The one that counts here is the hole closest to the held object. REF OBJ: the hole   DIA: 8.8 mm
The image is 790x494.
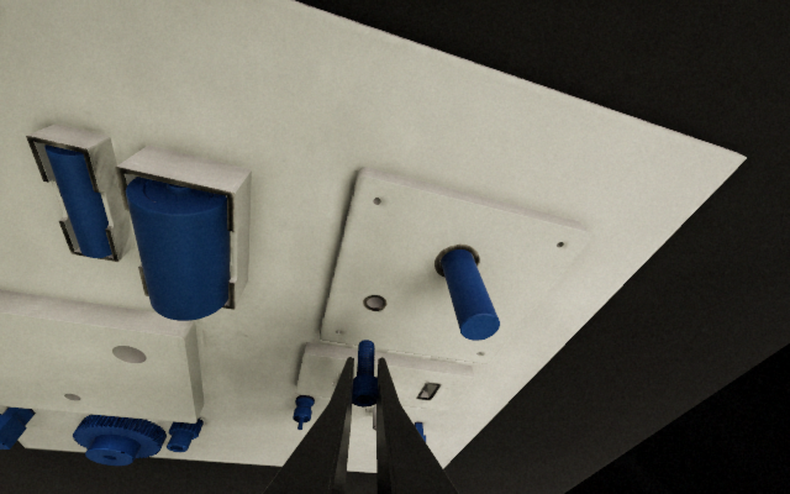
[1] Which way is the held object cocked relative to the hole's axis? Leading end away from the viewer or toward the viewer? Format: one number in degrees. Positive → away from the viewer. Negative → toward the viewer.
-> 2.1
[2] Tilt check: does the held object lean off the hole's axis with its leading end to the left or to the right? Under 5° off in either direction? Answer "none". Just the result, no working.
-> none
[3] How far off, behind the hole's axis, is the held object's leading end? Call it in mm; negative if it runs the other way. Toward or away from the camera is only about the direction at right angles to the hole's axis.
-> 4.7
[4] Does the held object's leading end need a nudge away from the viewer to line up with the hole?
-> No
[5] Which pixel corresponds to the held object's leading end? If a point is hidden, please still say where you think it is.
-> (366, 345)
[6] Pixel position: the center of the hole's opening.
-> (375, 303)
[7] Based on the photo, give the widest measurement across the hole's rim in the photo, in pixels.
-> 17 px
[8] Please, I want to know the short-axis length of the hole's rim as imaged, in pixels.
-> 11 px
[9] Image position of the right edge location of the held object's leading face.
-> (374, 345)
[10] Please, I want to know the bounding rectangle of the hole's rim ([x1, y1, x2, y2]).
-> [366, 297, 383, 308]
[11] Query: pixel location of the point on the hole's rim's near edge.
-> (375, 297)
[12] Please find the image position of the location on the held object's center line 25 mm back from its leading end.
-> (364, 393)
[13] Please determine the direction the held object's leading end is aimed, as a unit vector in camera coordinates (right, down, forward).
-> [-0.04, -0.58, 0.81]
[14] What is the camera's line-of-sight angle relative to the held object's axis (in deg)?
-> 52.2°
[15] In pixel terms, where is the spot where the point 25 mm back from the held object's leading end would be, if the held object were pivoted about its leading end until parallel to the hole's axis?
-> (364, 394)
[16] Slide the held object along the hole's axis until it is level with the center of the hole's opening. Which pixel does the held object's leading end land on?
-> (368, 309)
